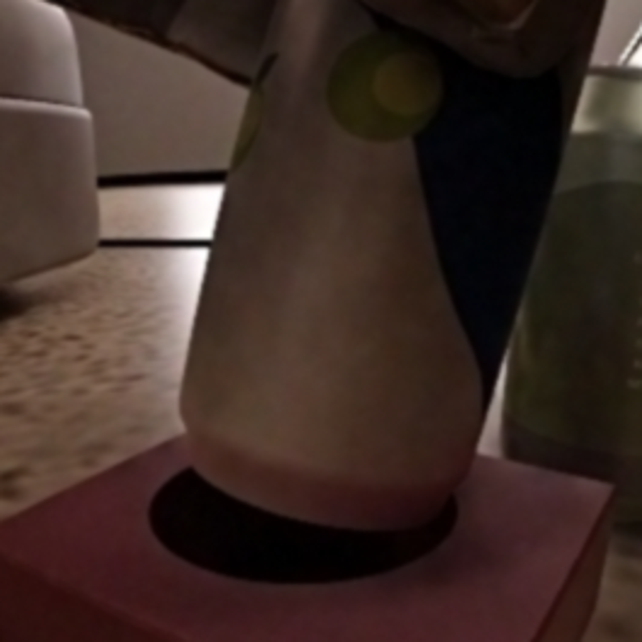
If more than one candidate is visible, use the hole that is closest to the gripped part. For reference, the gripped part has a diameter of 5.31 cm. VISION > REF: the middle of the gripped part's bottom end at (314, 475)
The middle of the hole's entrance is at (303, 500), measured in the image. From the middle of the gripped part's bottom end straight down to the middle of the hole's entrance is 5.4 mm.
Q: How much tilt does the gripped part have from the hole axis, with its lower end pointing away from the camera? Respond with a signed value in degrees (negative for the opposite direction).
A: -4
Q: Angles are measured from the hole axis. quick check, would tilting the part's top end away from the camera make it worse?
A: yes
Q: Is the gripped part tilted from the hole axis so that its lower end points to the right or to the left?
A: Left
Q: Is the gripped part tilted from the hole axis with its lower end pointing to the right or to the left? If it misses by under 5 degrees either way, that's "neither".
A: Left
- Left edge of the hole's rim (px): (151, 501)
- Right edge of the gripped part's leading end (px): (439, 501)
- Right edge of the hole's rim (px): (455, 498)
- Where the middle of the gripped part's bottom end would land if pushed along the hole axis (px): (315, 502)
